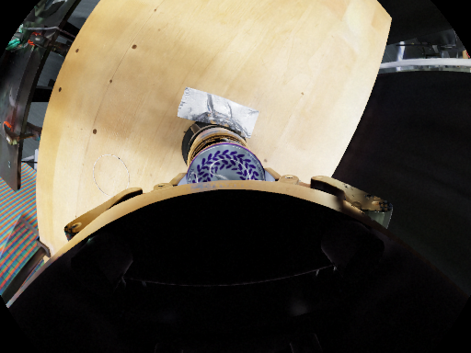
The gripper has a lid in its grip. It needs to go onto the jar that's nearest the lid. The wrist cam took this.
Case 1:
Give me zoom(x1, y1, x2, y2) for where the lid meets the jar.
zoom(160, 80, 310, 230)
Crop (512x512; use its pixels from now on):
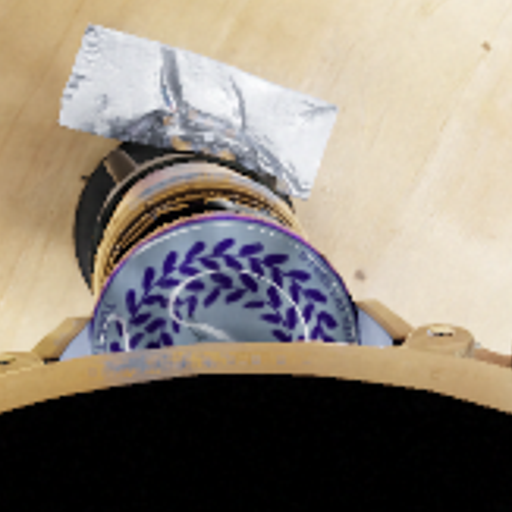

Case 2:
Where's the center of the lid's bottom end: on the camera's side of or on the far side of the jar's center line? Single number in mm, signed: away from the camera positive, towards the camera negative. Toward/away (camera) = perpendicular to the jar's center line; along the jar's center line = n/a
4.7

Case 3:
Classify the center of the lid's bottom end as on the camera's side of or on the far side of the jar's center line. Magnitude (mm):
far side, 4.7 mm

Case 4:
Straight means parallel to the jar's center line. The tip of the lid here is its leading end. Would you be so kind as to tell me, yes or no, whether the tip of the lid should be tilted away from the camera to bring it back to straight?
No

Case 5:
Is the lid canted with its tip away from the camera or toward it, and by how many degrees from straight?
Tip away from the camera, 10°

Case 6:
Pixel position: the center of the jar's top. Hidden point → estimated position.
(215, 313)

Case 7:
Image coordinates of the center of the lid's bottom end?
(224, 350)

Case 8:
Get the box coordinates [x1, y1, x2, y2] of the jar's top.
[103, 201, 324, 415]

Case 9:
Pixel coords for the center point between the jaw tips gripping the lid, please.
(224, 342)

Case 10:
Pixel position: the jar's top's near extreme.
(180, 205)

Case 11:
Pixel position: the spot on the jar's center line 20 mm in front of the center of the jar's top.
(223, 337)

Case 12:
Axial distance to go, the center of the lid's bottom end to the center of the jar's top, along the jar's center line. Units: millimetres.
Can't tell exactly at this size: probably 6 to 24 mm. A closer look would help.

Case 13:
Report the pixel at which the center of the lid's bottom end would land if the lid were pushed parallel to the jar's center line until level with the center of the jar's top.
(218, 330)

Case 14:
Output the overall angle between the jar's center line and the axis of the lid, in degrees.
10 degrees

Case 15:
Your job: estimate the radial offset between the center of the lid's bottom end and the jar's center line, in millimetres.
4.8 mm
